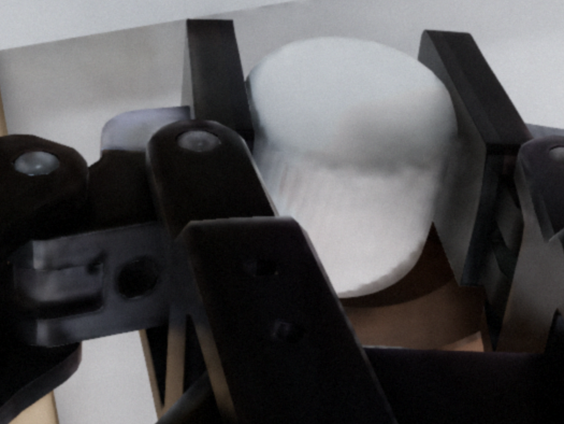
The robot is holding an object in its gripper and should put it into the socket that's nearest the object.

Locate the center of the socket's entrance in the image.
(367, 230)
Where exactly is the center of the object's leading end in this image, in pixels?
(321, 216)
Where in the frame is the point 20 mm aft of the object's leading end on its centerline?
(341, 114)
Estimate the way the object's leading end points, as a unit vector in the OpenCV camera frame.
[-0.03, 0.80, 0.60]
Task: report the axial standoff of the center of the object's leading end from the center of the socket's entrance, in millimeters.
4.5 mm
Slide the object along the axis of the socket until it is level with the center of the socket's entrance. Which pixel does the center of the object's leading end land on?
(325, 239)
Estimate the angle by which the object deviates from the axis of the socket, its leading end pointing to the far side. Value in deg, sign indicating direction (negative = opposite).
7
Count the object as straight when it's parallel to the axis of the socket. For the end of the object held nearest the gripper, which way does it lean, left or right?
right
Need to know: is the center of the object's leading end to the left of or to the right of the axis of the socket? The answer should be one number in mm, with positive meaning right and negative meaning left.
-6.5
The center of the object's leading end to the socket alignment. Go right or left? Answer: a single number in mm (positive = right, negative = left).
6.5
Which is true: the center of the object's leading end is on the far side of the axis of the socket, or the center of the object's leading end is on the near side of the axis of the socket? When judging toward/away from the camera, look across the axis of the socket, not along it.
Near side
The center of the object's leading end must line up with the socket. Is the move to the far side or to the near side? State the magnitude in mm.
Far side, 1.0 mm
